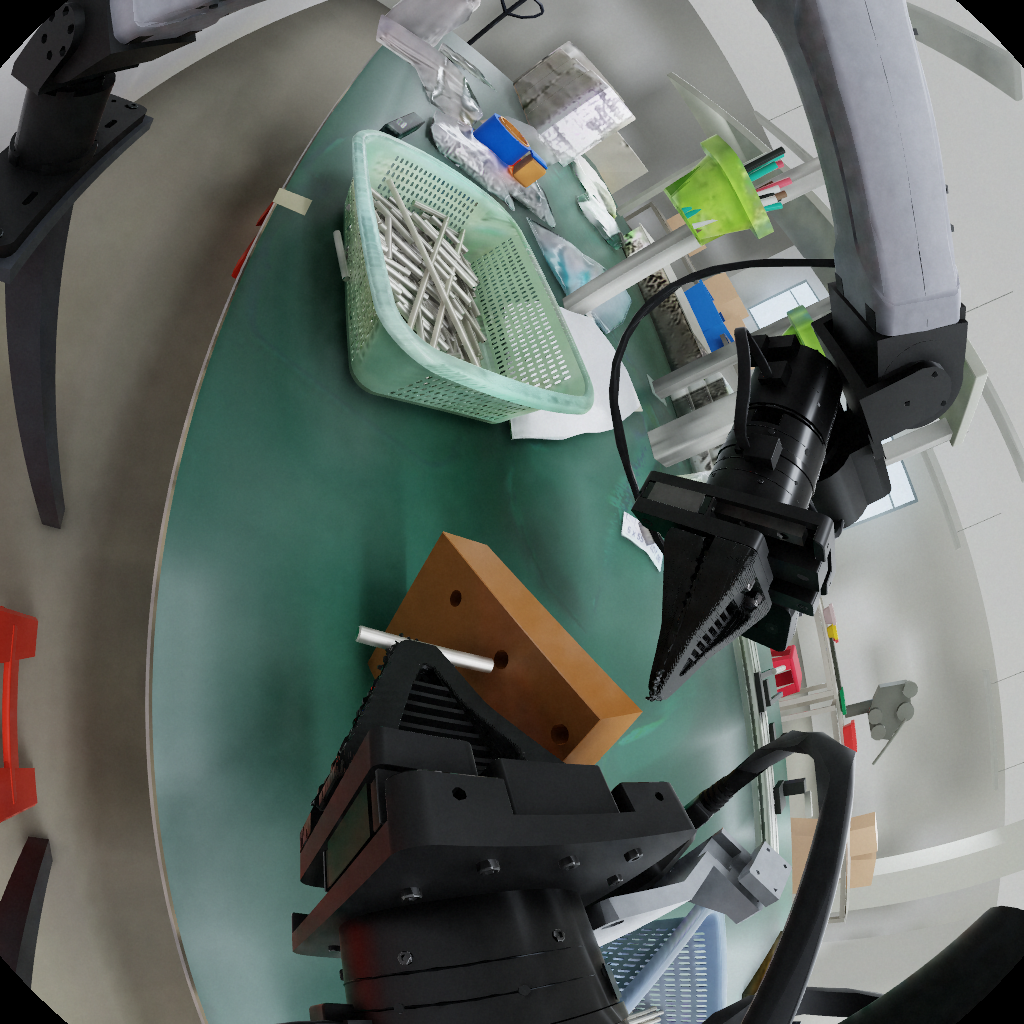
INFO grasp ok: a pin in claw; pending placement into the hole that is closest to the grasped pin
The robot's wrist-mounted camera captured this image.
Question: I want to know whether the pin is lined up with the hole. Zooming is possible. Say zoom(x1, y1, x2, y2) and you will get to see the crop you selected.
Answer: zoom(430, 630, 530, 730)
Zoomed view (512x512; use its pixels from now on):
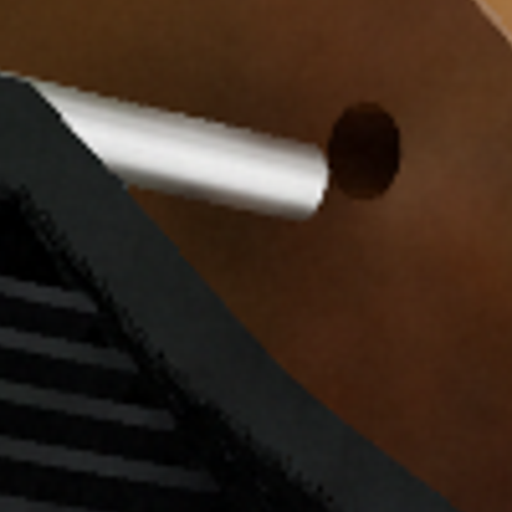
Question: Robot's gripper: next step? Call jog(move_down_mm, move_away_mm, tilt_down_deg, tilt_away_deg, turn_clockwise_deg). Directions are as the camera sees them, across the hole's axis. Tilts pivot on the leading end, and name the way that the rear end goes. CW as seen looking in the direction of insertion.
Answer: jog(-2.8, -1.9, 8, -16, 0)
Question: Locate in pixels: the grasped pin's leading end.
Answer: (312, 184)
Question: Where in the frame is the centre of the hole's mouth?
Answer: (364, 151)
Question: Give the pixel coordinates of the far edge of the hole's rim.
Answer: (327, 150)
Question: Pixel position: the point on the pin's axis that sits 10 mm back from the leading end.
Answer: (198, 159)
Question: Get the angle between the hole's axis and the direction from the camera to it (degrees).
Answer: 43.7
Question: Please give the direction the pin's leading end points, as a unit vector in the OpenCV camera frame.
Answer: [0.84, 0.33, 0.43]
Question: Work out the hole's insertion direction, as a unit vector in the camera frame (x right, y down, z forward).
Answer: [0.67, 0.27, 0.69]
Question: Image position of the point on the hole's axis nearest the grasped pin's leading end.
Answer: (331, 149)
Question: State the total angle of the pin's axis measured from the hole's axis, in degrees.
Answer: 18.1
